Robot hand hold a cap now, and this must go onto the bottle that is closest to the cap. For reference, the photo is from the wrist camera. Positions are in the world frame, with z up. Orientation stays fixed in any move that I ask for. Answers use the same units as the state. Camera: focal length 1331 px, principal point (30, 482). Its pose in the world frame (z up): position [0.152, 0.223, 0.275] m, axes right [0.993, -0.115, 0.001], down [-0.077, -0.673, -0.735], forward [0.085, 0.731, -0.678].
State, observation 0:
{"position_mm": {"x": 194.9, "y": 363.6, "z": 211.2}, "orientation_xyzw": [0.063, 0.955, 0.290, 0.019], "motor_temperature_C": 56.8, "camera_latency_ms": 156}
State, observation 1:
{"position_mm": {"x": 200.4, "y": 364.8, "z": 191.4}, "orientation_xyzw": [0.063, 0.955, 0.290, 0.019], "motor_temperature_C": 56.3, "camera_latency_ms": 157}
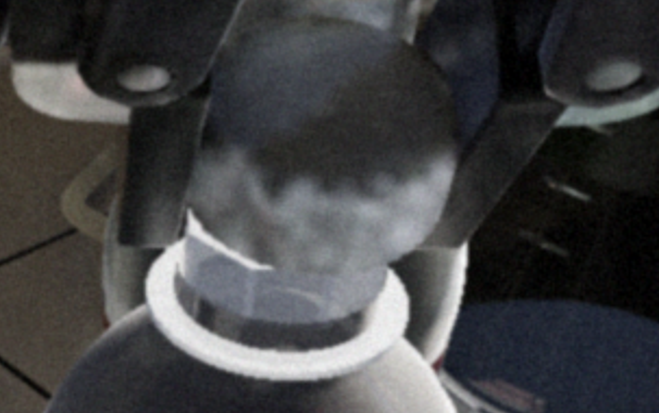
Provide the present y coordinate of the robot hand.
364.8 mm
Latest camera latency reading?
157 ms
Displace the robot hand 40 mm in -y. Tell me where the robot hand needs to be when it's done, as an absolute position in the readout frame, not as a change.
{"x": 200.4, "y": 324.8, "z": 191.4}
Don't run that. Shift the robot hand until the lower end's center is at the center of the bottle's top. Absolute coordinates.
{"x": 199.4, "y": 367.2, "z": 185.1}
